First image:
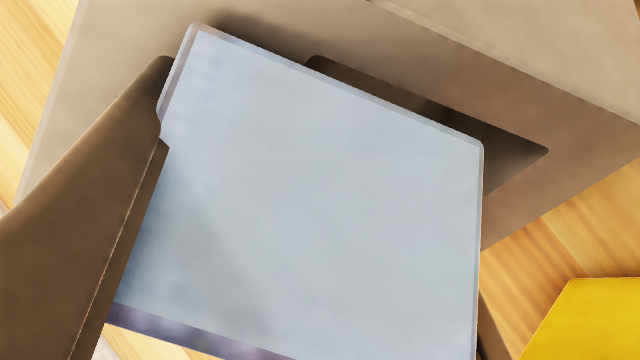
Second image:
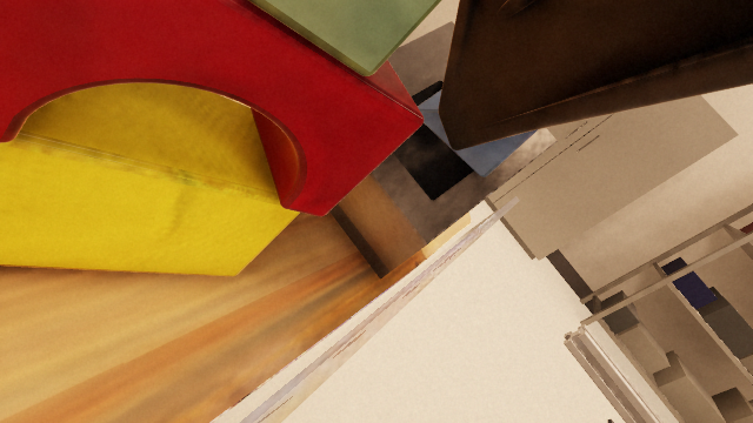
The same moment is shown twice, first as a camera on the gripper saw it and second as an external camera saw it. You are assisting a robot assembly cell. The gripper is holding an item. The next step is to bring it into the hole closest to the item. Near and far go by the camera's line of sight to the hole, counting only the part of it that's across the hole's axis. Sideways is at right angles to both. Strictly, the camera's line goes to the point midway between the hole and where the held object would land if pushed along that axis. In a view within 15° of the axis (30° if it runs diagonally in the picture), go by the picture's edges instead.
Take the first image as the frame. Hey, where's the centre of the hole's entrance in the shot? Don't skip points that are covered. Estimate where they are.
(367, 173)
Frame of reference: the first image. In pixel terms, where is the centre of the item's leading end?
(295, 152)
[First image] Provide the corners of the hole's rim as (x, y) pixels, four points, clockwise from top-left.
(313, 52), (552, 149), (402, 253), (203, 194)
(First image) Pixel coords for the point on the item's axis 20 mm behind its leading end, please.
(252, 326)
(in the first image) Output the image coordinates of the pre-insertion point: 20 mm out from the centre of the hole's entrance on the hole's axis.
(368, 333)
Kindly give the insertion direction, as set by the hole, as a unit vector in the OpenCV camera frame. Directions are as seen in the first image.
[0.03, -0.83, 0.55]
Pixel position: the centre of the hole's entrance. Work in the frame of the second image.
(436, 136)
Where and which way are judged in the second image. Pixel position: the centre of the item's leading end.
(473, 122)
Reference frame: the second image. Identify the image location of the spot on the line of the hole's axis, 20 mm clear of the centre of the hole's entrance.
(466, 96)
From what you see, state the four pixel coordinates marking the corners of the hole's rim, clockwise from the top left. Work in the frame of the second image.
(367, 121), (440, 79), (501, 150), (432, 201)
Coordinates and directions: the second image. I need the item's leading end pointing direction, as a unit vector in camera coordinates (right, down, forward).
[-0.30, 0.45, 0.84]
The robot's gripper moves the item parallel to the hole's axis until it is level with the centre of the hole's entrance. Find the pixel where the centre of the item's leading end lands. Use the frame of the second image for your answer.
(468, 128)
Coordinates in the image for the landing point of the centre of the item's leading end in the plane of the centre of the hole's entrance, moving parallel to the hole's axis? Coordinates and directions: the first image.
(297, 129)
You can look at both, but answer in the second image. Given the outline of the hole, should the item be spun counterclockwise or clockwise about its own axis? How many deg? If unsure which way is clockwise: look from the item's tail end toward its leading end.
clockwise, 6°
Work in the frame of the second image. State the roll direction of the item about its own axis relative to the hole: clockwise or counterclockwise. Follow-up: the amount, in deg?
counterclockwise, 6°
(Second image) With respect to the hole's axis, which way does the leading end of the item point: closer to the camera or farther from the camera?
closer
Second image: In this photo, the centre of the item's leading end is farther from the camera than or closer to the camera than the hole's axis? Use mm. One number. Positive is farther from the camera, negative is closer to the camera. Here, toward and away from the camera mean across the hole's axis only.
10
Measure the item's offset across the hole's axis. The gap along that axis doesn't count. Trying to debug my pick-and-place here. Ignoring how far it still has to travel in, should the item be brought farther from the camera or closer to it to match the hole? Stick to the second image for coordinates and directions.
Closer
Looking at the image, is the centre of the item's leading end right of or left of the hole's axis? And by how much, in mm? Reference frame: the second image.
right, 6 mm
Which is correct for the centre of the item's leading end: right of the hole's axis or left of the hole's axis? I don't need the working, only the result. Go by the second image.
right
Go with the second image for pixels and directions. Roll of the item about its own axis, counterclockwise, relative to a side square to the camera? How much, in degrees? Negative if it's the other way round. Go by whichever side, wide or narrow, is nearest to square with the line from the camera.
-8
